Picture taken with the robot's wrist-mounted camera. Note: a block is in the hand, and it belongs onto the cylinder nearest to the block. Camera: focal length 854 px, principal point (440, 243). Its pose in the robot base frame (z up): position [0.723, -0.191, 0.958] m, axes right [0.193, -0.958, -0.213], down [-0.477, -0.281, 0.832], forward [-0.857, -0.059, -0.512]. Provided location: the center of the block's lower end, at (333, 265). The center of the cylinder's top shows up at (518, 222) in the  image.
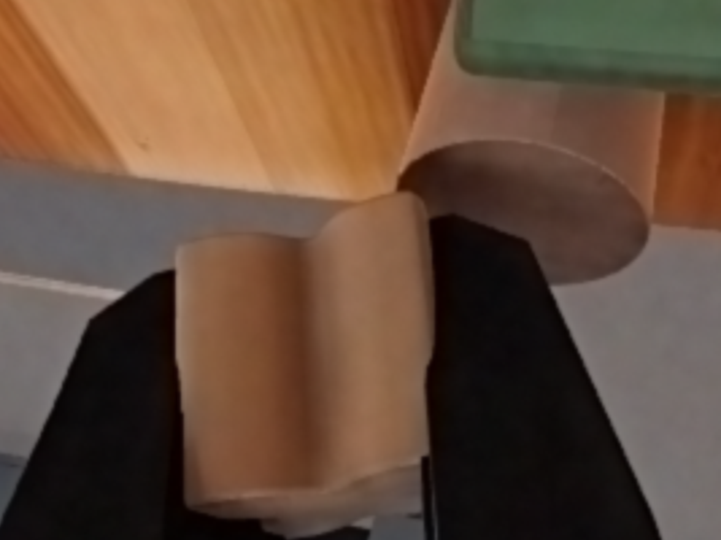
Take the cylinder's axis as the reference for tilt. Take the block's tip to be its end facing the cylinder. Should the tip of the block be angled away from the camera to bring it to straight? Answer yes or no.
yes
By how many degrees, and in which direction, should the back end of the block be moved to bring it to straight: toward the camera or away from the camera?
2°, toward the camera
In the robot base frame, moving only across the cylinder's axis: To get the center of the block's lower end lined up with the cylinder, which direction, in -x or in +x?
+x
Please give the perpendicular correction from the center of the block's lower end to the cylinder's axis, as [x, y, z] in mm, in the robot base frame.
[1.9, -18.3, 0.0]
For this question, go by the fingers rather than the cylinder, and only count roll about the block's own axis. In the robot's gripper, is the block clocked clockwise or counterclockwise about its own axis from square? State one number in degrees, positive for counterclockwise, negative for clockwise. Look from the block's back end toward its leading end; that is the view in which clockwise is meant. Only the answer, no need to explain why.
0
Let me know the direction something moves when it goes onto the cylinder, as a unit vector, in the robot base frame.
[0.00, 0.00, -1.00]
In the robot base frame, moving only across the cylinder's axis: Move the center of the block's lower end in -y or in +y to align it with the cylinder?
-y
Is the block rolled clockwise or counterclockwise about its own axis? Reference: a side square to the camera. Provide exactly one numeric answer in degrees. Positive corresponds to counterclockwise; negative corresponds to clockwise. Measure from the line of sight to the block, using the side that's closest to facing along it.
18
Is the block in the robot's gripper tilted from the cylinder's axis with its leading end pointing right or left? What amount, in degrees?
20° left
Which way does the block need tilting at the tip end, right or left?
Right
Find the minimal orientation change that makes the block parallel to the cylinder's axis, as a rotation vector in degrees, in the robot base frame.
[-20, 1, 0]
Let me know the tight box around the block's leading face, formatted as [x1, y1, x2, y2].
[168, 183, 468, 326]
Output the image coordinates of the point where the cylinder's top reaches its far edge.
(493, 280)
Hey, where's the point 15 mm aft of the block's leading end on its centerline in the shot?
(344, 401)
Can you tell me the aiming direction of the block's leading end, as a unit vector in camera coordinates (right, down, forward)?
[-0.12, -0.88, 0.45]
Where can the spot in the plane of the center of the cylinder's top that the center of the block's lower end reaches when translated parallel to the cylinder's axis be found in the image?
(359, 184)
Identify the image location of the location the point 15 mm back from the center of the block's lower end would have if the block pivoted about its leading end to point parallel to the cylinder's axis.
(291, 395)
